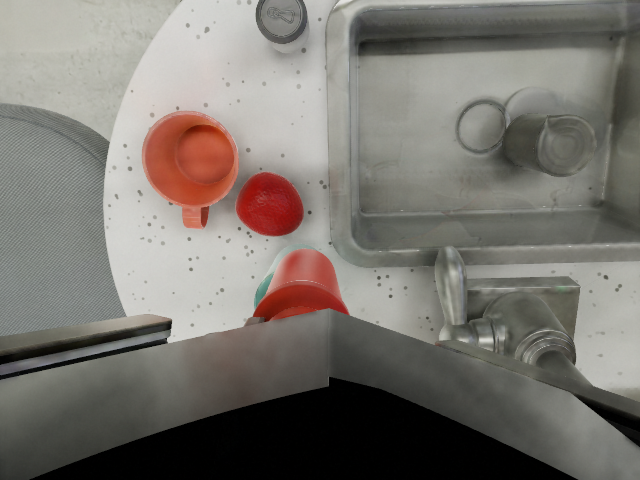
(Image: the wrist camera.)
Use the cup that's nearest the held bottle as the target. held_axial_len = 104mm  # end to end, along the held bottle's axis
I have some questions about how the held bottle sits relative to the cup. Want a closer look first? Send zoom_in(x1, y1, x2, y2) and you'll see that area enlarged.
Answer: zoom_in(140, 90, 460, 410)
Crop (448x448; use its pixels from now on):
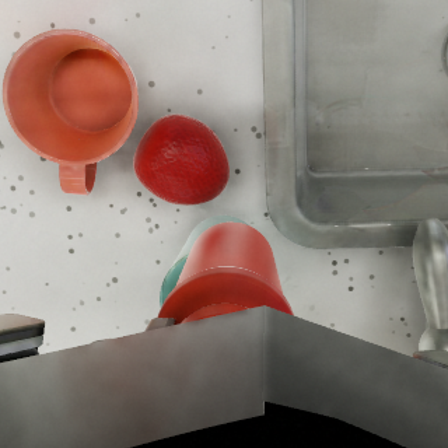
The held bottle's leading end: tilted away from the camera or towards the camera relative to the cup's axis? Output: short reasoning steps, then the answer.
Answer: If it were straight, the held bottle would be seen about 21° from end-on
It's seen about 16° from end-on
Its tail end leans 21 - 16 = 5° towards the camera, so its leading end points away from the camera
=> Away
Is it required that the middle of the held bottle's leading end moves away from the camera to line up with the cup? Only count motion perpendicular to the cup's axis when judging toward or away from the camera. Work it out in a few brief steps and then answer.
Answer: Leading end at x=231, y=262, cup at x=216, y=301
Gap along the axis ≈ 31.2 mm
Pushed straight in, it lands at x=234, y=235
Its miss has a component of 67.9 px towards the camera
Scale that way ≈ 2.23 px/mm
Offset = 67.9 / 2.23 = 30.4 mm
=> Yes
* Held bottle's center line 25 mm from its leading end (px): x=230, y=283
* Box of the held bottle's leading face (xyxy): [189, 221, 273, 302]
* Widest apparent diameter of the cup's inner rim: 107 px
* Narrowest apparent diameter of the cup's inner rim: 98 px
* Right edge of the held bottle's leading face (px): x=273, y=267
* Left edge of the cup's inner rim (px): x=162, y=295
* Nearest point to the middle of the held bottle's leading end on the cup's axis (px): x=211, y=335
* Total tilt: 4°
